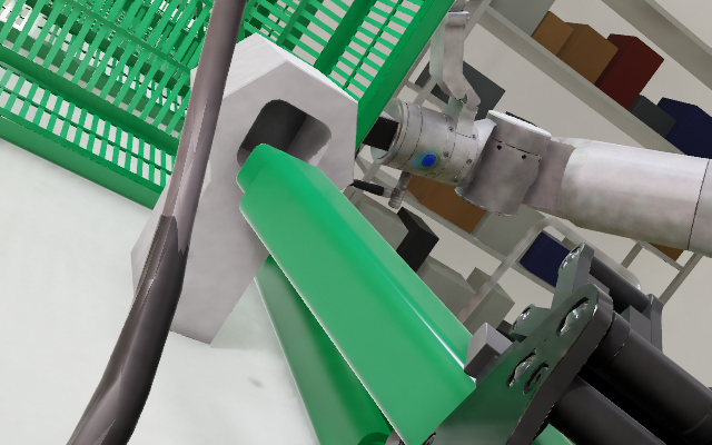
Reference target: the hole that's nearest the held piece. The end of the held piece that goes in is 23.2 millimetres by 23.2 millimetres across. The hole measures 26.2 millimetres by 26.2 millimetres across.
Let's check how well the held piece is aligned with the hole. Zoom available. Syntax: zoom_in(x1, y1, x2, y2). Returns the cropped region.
zoom_in(170, 60, 460, 350)
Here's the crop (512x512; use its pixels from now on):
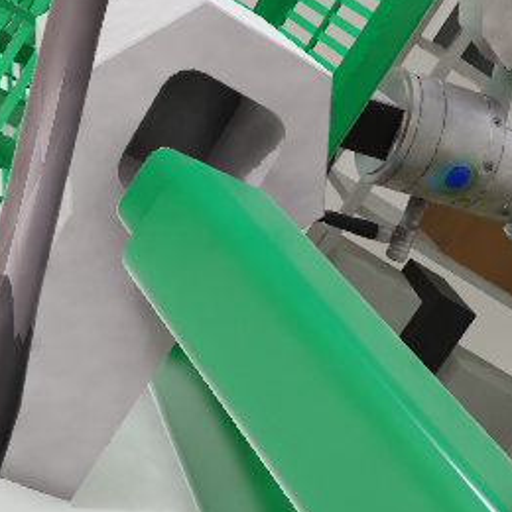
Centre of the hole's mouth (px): (202, 152)
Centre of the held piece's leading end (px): (166, 192)
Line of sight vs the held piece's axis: 39 degrees
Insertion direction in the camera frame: [-0.30, -0.39, 0.87]
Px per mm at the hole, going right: 5.3
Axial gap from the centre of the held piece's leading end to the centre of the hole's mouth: 6 mm
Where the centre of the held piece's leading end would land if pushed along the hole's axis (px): (160, 182)
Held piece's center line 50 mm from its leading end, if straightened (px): (232, 303)
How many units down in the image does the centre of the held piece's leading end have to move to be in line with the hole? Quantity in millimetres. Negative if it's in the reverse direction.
-5
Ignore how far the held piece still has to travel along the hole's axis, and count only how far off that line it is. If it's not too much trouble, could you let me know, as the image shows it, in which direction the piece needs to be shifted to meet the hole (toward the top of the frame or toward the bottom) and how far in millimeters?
Toward the top of the frame, 5 mm
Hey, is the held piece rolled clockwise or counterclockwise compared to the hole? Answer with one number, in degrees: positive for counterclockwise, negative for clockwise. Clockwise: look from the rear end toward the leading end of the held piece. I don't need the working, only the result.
-1
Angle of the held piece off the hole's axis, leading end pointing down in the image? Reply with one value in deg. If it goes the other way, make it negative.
-13
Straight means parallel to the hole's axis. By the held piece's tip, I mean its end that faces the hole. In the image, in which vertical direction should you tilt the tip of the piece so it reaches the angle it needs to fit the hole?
Down
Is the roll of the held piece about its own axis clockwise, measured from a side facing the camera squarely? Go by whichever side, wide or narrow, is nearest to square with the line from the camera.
No
